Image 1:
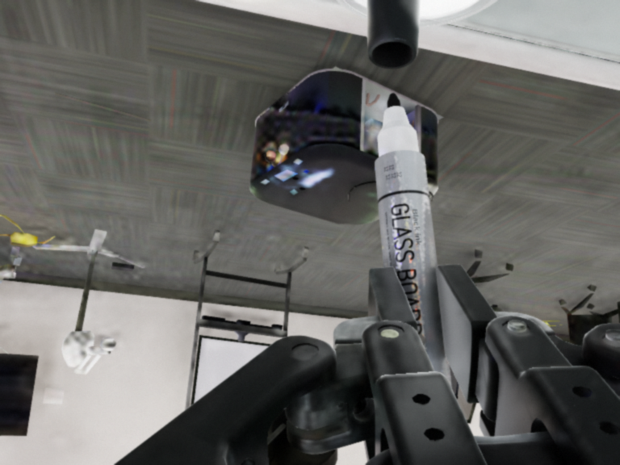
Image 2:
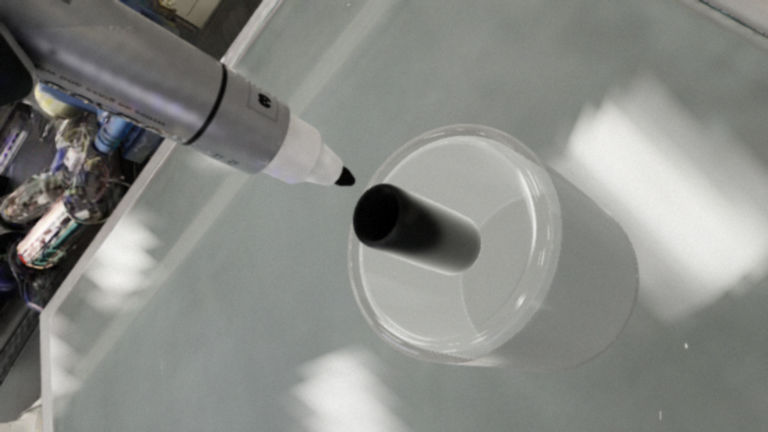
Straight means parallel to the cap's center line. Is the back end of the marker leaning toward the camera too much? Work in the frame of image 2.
No
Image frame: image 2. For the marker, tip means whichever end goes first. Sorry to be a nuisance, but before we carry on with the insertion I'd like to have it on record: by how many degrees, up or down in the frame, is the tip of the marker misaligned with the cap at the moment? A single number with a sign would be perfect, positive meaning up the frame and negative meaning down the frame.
-3°
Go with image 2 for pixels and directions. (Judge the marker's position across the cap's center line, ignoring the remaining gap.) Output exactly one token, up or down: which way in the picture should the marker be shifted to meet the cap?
down
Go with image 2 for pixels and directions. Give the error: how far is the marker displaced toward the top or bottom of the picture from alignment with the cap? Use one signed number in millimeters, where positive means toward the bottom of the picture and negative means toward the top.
-5 mm
